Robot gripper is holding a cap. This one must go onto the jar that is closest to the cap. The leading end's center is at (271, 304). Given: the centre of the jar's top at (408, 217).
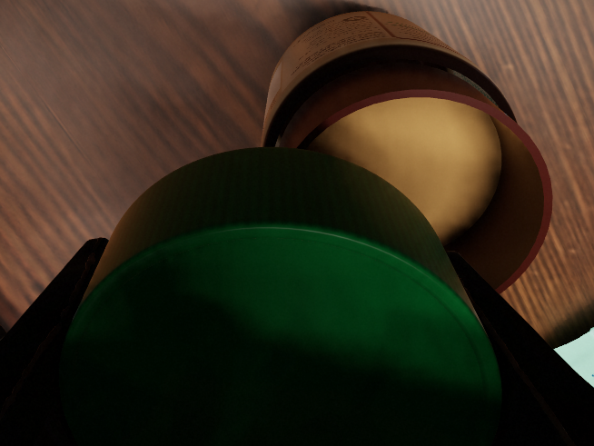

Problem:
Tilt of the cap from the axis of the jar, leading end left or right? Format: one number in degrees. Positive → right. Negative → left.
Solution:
-2
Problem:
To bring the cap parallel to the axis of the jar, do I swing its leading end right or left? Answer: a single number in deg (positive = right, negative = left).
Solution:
2
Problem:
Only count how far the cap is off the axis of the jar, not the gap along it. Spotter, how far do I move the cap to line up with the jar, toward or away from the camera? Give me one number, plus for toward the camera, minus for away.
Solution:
+2 mm
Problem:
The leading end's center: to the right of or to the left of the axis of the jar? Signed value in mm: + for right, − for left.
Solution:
-31
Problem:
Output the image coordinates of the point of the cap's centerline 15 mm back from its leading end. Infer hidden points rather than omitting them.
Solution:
(272, 368)
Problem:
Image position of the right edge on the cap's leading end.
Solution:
(451, 281)
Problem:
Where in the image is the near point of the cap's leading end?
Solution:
(233, 149)
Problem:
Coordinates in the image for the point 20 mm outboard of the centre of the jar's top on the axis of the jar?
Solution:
(433, 276)
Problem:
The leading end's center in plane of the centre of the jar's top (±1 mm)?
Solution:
no
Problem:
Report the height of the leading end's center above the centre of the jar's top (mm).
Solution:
20
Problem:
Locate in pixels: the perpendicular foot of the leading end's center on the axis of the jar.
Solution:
(433, 276)
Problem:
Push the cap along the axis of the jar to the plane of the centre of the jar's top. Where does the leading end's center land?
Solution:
(273, 244)
